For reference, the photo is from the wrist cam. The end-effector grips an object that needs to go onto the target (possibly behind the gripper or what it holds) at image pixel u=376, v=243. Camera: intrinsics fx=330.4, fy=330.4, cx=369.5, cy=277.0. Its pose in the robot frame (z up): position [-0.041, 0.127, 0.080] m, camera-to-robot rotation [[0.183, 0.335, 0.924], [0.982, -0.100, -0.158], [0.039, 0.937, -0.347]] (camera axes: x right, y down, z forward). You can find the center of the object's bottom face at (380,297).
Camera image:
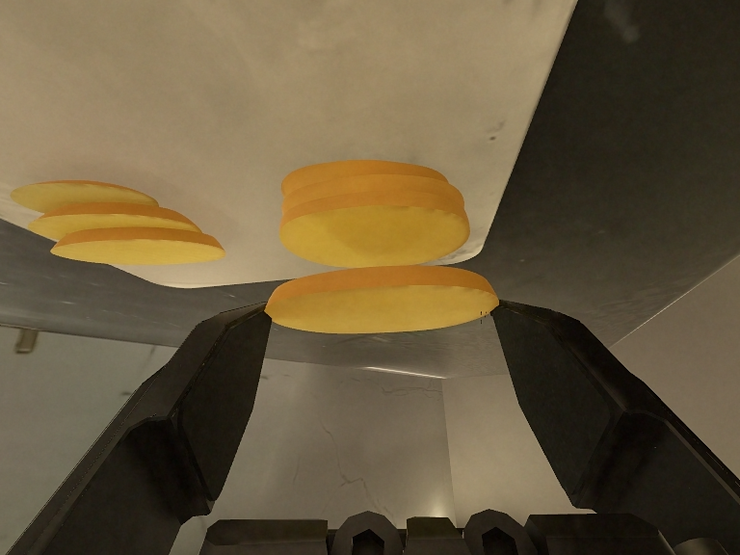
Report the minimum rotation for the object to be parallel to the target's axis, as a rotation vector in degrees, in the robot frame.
[0, 2, 0]
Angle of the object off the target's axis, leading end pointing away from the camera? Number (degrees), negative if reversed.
+2
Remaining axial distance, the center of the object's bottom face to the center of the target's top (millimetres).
26 mm
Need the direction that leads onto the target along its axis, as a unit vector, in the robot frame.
[0.00, 0.00, -1.00]
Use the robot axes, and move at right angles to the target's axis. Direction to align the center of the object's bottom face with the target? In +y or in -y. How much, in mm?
-y, 3 mm
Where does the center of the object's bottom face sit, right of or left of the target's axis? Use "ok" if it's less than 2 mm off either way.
ok
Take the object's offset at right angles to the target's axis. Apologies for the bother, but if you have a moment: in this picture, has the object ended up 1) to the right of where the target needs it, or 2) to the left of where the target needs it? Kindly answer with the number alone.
1
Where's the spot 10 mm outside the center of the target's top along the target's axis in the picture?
(377,267)
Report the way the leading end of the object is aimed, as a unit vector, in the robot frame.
[0.03, -0.01, -1.00]
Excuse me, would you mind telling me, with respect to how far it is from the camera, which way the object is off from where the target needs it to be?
Too near the camera
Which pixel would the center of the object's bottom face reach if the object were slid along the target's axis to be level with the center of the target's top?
(377,226)
